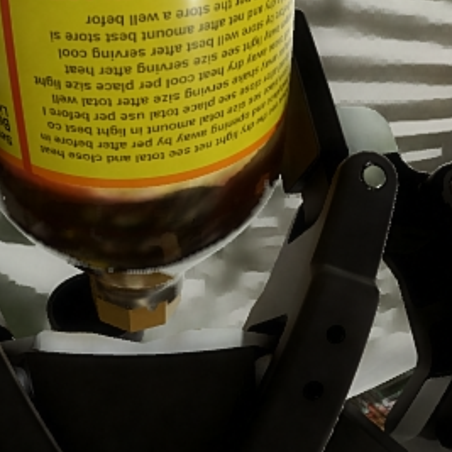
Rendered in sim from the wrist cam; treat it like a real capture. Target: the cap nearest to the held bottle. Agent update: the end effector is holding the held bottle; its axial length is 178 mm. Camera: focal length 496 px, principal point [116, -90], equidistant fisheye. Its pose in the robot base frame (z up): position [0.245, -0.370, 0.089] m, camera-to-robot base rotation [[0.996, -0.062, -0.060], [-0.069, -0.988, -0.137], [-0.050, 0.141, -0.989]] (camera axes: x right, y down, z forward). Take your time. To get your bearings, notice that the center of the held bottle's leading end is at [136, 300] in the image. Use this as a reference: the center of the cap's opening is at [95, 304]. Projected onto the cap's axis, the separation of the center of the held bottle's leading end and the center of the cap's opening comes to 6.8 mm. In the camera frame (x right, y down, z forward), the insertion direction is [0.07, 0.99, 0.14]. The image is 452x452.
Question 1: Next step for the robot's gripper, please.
Shift the held bottle 12.3 mm to the left and 5.1 mm further from the camera. Then push it straight in.
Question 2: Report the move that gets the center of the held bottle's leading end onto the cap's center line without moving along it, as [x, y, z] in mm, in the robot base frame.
[-12.9, 0.0, -3.2]
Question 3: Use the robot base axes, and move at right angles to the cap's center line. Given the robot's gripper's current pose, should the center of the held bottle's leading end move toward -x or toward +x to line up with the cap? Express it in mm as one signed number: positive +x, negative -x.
-12.9
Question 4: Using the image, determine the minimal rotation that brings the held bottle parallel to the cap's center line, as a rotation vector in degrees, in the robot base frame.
[1, 0, 1]
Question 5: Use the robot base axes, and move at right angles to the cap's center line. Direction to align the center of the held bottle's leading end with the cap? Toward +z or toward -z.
-z
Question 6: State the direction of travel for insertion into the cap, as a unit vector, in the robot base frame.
[0.00, -1.00, -0.01]
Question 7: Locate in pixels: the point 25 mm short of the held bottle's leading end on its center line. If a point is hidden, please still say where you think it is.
[133, 246]
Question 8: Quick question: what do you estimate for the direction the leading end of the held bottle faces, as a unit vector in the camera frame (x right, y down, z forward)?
[0.05, 0.99, 0.13]
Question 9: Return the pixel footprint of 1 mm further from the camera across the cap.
2.4
